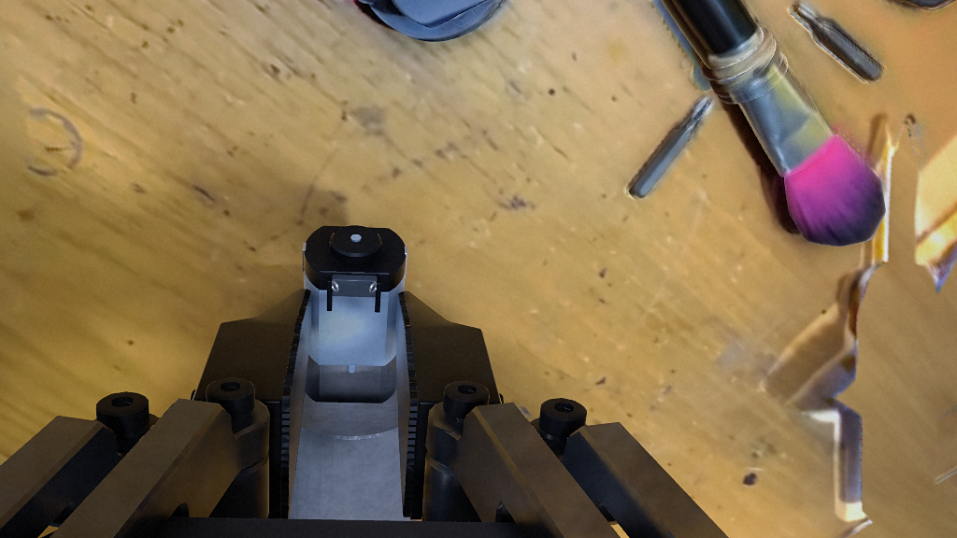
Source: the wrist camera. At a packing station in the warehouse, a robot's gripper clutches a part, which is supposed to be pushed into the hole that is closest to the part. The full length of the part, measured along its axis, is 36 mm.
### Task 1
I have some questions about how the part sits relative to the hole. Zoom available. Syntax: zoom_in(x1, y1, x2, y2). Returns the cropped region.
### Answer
zoom_in(210, 160, 490, 440)
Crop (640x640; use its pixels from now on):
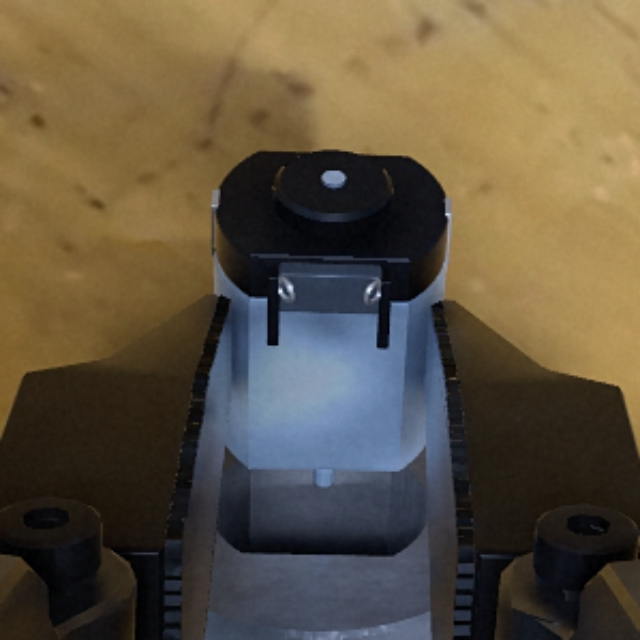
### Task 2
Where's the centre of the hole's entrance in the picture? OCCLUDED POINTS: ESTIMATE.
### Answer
(320, 503)
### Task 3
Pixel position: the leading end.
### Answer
(323, 481)
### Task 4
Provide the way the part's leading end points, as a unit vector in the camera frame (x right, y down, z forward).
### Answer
[-0.11, 0.78, 0.62]
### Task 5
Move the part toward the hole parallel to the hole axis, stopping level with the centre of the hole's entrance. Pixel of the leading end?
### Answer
(322, 501)
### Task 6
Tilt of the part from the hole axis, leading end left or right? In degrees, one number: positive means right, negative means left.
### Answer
0
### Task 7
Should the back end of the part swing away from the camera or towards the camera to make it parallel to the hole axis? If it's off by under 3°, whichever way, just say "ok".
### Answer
Away
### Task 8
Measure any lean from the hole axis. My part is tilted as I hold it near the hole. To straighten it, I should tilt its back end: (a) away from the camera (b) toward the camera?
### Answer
a
